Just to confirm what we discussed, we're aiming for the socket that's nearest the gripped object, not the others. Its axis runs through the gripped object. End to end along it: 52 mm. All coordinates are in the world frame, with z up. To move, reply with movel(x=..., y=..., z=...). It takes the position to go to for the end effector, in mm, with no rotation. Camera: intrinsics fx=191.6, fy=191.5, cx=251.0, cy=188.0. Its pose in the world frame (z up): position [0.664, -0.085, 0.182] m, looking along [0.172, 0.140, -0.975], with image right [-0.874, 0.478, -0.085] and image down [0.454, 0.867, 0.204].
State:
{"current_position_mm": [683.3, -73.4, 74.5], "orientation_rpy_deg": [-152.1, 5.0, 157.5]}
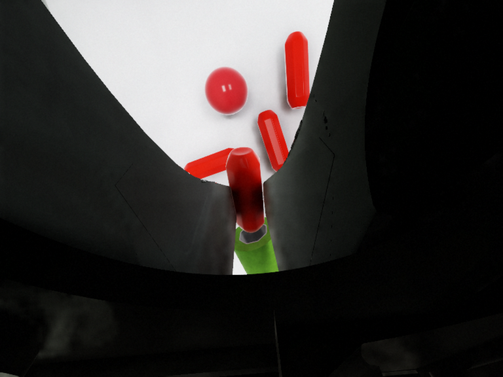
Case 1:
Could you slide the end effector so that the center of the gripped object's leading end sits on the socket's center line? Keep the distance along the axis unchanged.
movel(x=685.0, y=-74.6, z=71.1)

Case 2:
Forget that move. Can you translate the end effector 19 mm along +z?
movel(x=683.3, y=-73.4, z=93.5)

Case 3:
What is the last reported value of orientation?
[-152.1, 5.0, 157.5]
